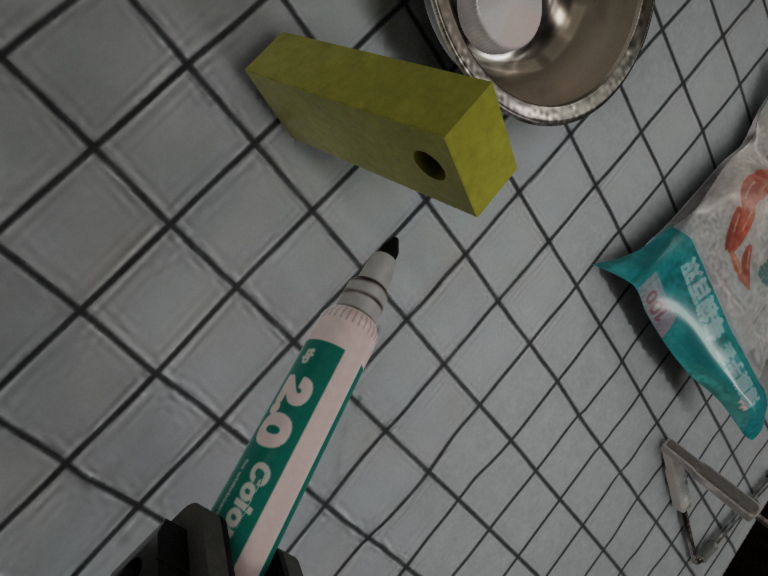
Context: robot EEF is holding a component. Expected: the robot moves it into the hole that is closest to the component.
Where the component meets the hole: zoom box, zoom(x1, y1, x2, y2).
zoom(310, 70, 570, 330)
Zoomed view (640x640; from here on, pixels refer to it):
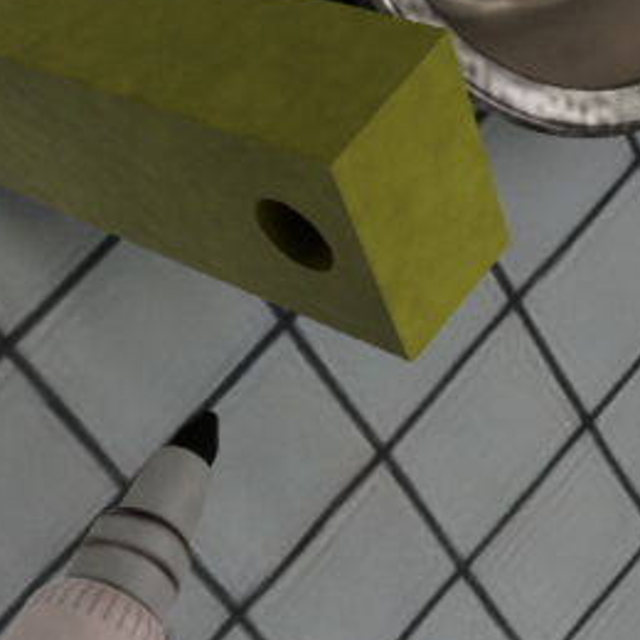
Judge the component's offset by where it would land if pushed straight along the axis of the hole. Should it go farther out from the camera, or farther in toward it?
Farther out from the camera, 8.9 mm.
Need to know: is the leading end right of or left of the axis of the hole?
right
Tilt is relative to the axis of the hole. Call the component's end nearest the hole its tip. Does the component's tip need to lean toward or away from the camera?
It needs to lean toward the camera.
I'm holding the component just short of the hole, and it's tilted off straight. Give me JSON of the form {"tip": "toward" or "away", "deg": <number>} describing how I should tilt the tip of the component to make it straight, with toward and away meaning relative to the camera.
{"tip": "toward", "deg": 19}
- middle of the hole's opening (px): (293, 236)
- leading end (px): (211, 414)
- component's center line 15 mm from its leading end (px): (159, 514)
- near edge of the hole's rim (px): (306, 219)
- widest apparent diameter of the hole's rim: 100 px
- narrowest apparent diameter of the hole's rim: 41 px
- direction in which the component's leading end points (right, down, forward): [0.39, -0.78, 0.49]
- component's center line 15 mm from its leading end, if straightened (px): (129, 511)
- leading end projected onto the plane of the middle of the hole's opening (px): (353, 247)
